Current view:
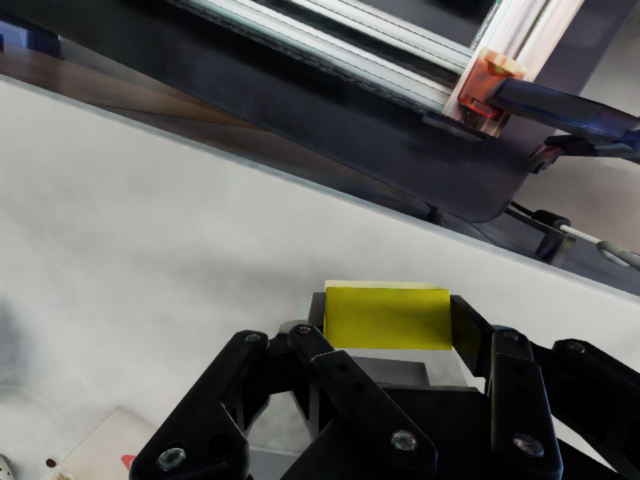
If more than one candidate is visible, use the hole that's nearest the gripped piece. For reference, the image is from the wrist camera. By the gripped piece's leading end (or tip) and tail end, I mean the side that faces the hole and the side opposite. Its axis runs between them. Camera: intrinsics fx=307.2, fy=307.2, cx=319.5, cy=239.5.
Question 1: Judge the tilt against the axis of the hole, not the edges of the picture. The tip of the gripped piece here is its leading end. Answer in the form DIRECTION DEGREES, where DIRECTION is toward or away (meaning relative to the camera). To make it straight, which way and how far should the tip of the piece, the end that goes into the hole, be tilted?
away 17

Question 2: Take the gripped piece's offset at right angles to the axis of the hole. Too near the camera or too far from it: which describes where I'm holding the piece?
Too near the camera.

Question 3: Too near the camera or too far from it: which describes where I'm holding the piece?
Too near the camera.

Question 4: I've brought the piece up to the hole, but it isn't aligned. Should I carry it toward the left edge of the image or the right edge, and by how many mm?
The left edge, 5.2 mm

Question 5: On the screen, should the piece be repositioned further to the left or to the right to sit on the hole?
It should be repositioned further to the left.
